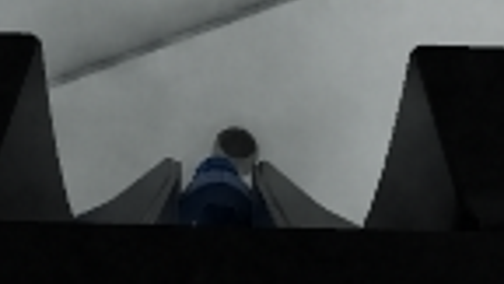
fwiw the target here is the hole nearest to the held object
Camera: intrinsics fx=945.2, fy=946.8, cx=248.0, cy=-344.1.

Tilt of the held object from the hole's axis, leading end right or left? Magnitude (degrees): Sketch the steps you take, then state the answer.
Leading end at (216, 181)
20 mm back along its center line: (214, 212)
If it were straight, that would be at (205, 219)
The difference has a component of 8.8 px right
At about 6.4 px/mm, that's 8.8 / 6.4 = 1.4 mm
Its back end leans asin(1.4 / 20) = 4° that way, so its leading end points left
So: left, 4°
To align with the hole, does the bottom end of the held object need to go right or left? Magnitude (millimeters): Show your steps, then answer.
Leading end at (216, 181), hole at (234, 153)
Gap along the axis ≈ 17.5 mm
Pushed straight in, it lands at (223, 154)
Its miss has a component of 10.9 px left
Scale that way ≈ 5.14 px/mm
Offset = 10.9 / 5.14 = 2.1 mm
So: right, 2.1 mm
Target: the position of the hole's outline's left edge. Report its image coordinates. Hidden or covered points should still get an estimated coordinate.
(211, 153)
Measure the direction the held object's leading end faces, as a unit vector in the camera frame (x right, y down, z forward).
[-0.02, 0.29, 0.96]
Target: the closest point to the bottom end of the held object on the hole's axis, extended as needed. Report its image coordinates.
(228, 179)
